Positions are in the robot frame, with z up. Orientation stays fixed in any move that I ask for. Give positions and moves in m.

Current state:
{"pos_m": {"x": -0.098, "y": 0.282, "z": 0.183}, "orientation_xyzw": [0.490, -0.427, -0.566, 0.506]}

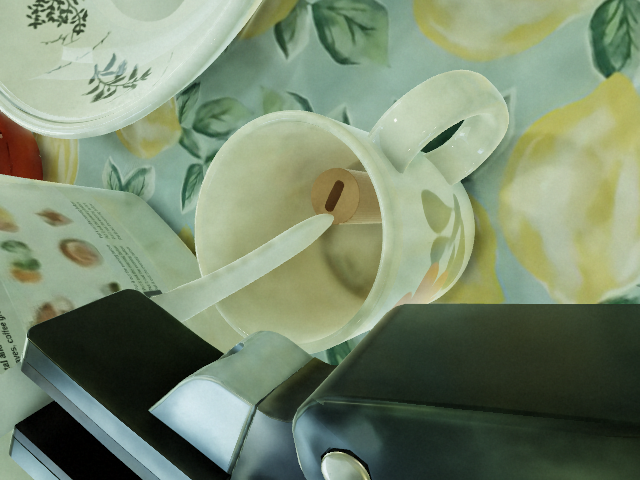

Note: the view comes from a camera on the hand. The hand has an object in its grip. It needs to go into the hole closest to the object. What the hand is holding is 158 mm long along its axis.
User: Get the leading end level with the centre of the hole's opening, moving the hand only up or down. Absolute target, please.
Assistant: {"x": -0.098, "y": 0.282, "z": 0.174}
